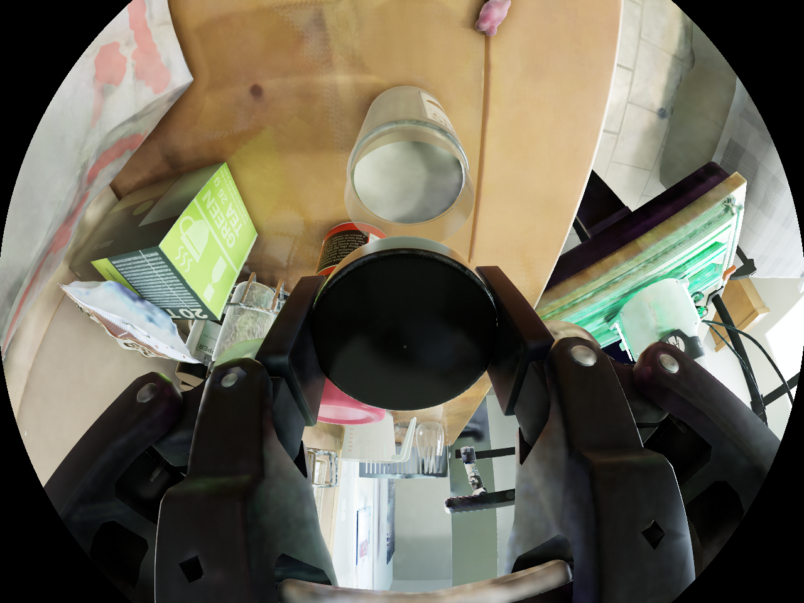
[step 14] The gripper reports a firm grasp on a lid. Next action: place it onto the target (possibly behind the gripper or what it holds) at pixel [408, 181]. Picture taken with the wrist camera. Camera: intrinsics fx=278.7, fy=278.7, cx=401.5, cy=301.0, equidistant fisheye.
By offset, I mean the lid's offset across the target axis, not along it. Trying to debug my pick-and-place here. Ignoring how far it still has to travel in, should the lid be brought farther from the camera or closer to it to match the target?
Closer
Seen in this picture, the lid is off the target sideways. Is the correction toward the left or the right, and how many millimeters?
Toward the right, 2.1 mm
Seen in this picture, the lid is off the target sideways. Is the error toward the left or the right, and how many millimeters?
Toward the left, 2.1 mm
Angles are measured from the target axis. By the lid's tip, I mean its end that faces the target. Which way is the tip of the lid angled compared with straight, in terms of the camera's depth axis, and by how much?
Away from the camera, 28°
